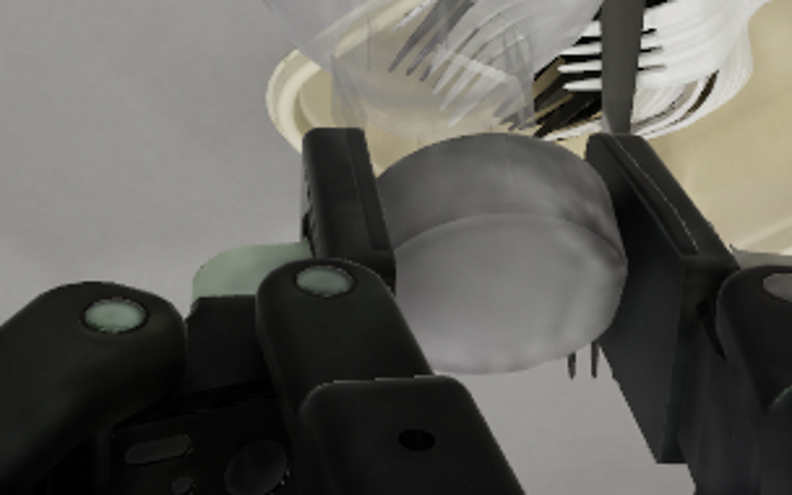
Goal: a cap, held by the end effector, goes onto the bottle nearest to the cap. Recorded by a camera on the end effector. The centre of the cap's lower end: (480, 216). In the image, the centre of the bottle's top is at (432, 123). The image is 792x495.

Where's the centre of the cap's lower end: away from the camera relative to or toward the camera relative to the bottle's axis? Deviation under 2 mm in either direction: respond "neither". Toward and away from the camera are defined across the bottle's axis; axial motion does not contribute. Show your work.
Leading end at (480, 216), bottle at (432, 123)
Gap along the axis ≈ 9.5 mm
Pushed straight on, it lands at (477, 154)
Its miss has a component of 32.3 px away from the camera
Scale that way ≈ 5.68 px/mm
Offset = 32.3 / 5.68 = 5.7 mm
Answer: Away

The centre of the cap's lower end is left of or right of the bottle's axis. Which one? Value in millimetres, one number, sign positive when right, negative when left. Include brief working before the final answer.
Leading end at (480, 216), bottle at (432, 123)
Gap along the axis ≈ 9.5 mm
Pushed straight on, it lands at (477, 154)
Its miss has a component of 44.0 px right
Scale that way ≈ 8.44 px/mm
Offset = 44.0 / 8.44 = 5.2 mm
Answer: 5.2

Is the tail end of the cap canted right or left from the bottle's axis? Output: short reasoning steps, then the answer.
Leading end at (480, 216)
10 mm back along its center line: (492, 286)
If it were straight, that would be at (483, 287)
The difference has a component of 8.7 px right
At about 9.17 px/mm, that's 8.7 / 9.17 = 0.9 mm
Its tail end leans asin(0.9 / 10) = 5° that way, so its leading end points left
Answer: Right

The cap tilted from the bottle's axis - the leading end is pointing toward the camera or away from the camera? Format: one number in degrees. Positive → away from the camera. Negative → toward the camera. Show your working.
Leading end at (480, 216)
10 mm back along its center line: (492, 286)
If it were straight, that would be at (483, 287)
The difference has a component of 0.2 px toward the camera
At about 5.53 px/mm, that's 0.2 / 5.53 = 0.0 mm
Its tail end leans asin(0.0 / 10) = 0° that way
Answer: 0

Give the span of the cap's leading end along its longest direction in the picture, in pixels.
258 px

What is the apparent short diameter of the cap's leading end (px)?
164 px
